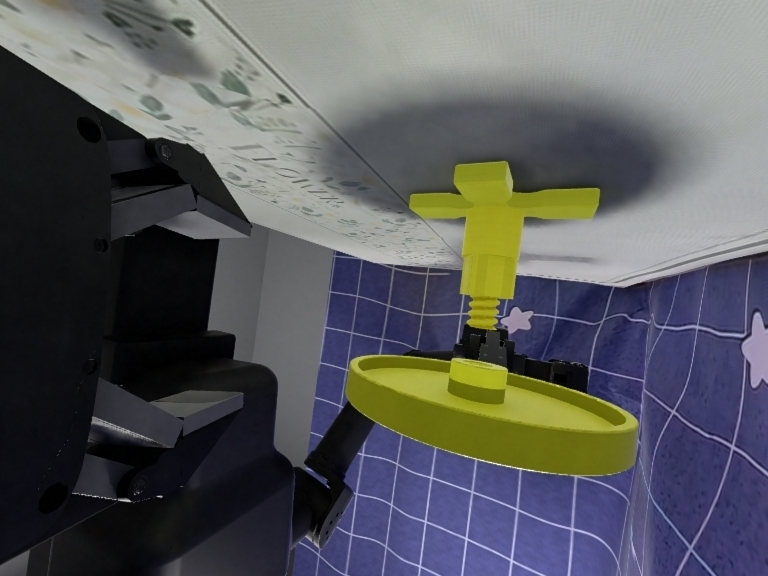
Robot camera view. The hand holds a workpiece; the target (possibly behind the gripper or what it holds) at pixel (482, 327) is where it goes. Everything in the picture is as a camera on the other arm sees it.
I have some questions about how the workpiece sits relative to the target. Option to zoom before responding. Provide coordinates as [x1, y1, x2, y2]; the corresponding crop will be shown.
[420, 290, 570, 440]
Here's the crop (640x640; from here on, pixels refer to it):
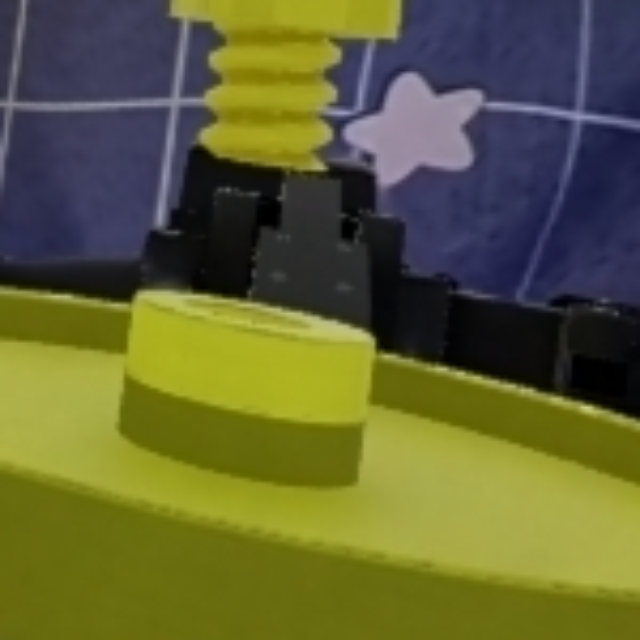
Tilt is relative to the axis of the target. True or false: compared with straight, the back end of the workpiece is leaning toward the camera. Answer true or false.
true
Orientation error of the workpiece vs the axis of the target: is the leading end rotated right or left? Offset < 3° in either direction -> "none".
none
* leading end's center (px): (252, 314)
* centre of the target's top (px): (266, 161)
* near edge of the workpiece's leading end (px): (251, 327)
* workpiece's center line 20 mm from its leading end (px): (237, 428)
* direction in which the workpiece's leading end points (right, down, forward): [0.15, -0.99, 0.07]
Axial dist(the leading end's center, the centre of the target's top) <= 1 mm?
no
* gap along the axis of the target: 2.7 cm
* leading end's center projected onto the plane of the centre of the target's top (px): (270, 160)
